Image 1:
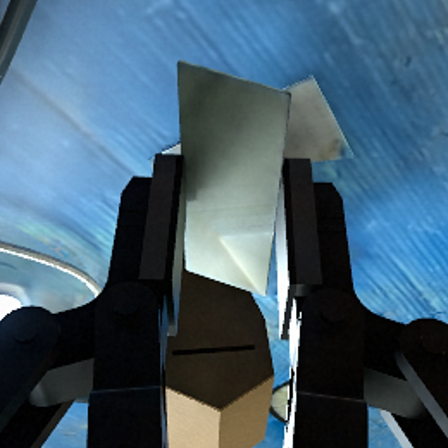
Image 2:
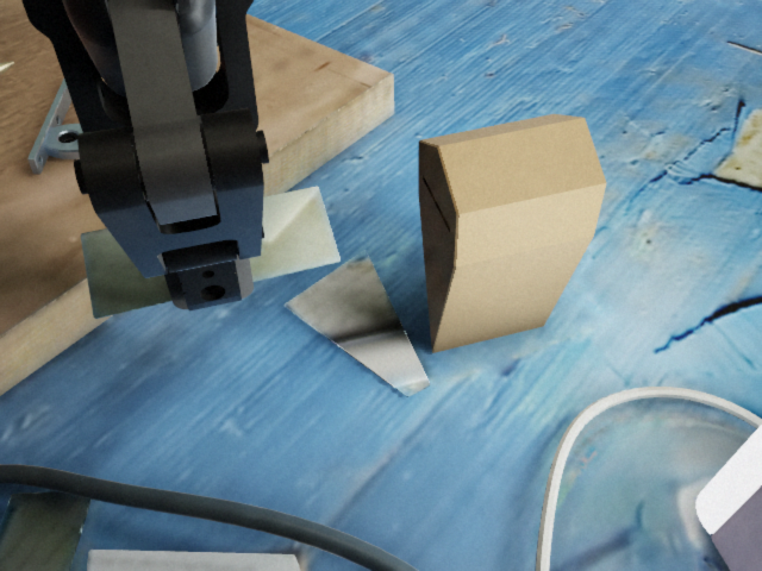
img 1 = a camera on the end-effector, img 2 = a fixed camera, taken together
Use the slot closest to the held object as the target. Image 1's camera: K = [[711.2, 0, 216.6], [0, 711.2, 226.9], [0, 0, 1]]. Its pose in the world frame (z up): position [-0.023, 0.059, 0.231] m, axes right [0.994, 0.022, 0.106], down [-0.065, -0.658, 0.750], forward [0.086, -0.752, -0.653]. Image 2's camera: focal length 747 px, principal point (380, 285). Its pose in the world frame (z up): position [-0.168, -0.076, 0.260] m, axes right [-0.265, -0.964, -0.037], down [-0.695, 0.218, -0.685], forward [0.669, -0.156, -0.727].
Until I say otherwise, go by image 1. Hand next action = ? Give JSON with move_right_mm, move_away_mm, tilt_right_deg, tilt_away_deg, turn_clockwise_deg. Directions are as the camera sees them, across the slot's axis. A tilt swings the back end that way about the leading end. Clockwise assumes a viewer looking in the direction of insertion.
{"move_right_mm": -2.6, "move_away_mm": -2.5, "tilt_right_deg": 0, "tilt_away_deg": 0, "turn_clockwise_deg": -29}
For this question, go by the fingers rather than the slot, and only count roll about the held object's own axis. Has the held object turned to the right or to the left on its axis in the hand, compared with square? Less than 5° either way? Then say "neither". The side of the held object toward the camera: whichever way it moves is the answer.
left
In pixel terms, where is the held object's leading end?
(225, 283)
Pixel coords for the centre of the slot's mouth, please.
(213, 350)
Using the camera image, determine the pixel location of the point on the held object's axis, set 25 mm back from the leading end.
(227, 223)
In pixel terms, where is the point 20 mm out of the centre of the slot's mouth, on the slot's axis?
(214, 313)
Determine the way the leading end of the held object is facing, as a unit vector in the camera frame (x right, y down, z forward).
[-0.01, 0.66, 0.75]
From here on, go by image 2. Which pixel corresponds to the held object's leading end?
(330, 223)
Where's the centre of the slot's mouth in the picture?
(435, 202)
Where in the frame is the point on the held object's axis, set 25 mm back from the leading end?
(247, 241)
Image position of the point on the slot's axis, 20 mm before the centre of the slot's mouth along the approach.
(370, 216)
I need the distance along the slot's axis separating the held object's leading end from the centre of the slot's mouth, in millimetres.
31 mm
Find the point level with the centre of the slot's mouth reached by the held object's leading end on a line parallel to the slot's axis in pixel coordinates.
(432, 201)
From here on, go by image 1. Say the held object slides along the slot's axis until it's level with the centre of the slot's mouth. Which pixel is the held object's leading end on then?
(222, 343)
